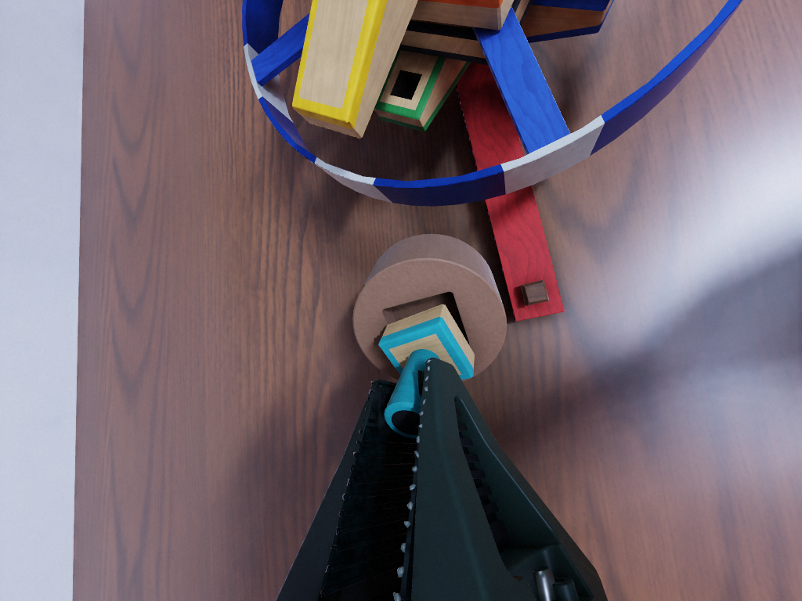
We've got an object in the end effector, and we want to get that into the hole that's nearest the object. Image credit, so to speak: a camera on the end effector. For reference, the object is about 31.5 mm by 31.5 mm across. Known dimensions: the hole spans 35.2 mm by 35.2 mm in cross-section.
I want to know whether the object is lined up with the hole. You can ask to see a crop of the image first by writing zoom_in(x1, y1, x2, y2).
zoom_in(350, 240, 590, 480)
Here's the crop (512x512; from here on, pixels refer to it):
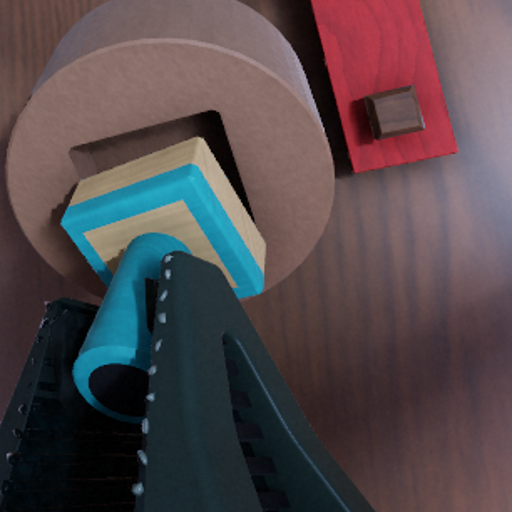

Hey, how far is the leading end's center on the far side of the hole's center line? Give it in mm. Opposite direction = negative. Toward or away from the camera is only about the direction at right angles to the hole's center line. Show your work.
Leading end at (171,211), hole at (164,193)
Gap along the axis ≈ 5.4 mm
Pushed straight in, it lands at (172,197)
Its miss has a component of 3.1 px to the far side
Scale that way ≈ 3.6 px/mm
Offset = 3.1 / 3.6 = 0.9 mm
=> +0.9

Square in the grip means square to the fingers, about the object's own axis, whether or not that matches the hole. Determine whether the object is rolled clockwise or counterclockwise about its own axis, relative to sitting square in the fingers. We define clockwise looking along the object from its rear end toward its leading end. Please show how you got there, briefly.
Across its leading end, its midline runs from (113,230) to (236,190)
Square in the fingers, that would run from (117,235) to (232,184)
So it's rolled about 6° clockwise
=> Clockwise

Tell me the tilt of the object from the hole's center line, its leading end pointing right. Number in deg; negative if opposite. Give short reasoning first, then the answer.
Leading end at (171,211)
30 mm back along its center line: (146,312)
If it were straight, that would be at (165,307)
The difference has a component of 18.6 px left
At about 5.47 px/mm, that's 18.6 / 5.47 = 3.4 mm
Its rear end leans asin(3.4 / 30) = 7° that way, so its leading end points right
=> +7

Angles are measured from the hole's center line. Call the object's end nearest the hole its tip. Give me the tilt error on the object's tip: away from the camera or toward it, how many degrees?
Toward the camera, 4°

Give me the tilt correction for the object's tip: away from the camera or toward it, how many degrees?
Away from the camera, 4°

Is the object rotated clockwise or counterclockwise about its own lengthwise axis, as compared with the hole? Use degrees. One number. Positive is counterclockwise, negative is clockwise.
+11
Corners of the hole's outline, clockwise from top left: (66,148), (217,107), (260,236), (119,266)
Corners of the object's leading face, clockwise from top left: (77,178), (202,131), (268,243), (146,277)
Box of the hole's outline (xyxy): [66, 107, 260, 266]
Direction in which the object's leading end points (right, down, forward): [0.24, -0.52, 0.82]
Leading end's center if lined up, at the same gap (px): (163,207)
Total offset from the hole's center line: 2.1 mm
